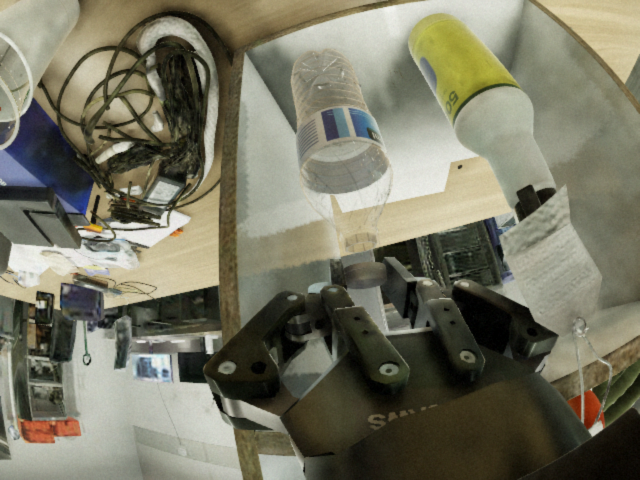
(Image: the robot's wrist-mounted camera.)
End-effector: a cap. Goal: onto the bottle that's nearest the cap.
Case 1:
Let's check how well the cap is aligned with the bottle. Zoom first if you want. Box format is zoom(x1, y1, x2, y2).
zoom(310, 210, 410, 310)
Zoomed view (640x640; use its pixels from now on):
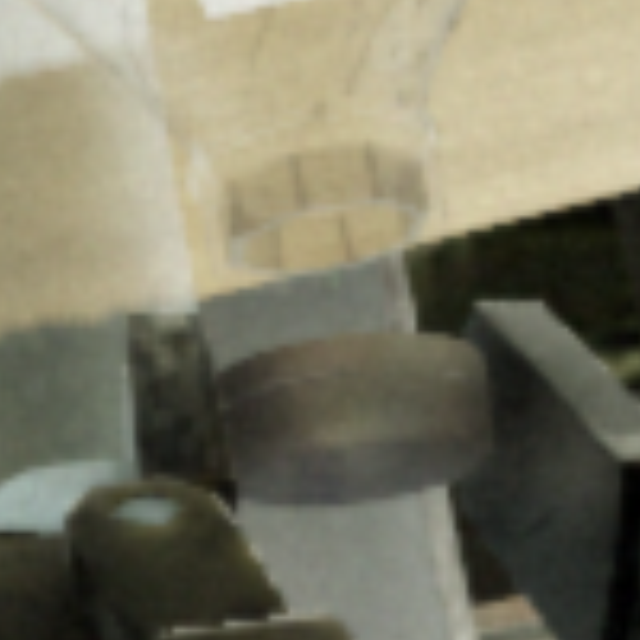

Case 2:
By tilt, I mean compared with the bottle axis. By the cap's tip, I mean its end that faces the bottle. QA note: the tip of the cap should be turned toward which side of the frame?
Left

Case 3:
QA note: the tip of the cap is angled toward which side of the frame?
Right

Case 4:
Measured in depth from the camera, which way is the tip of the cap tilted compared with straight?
Away from the camera

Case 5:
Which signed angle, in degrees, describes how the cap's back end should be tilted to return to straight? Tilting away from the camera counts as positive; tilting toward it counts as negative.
+2°

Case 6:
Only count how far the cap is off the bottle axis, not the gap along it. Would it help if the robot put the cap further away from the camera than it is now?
Yes

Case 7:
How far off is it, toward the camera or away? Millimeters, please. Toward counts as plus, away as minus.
+5.9 mm

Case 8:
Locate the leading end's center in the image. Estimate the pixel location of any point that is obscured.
(343, 377)

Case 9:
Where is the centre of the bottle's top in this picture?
(328, 240)

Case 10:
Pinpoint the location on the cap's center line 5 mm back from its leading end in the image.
(349, 429)

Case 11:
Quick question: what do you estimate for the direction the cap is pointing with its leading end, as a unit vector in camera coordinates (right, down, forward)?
[-0.07, -0.92, 0.40]

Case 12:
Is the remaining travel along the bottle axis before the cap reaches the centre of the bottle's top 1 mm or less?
No

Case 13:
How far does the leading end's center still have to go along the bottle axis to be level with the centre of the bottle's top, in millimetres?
15.5 mm

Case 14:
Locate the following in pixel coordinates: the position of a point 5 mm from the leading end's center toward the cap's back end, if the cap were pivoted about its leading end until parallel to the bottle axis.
(353, 428)

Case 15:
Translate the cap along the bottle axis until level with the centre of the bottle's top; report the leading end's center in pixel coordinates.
(313, 223)
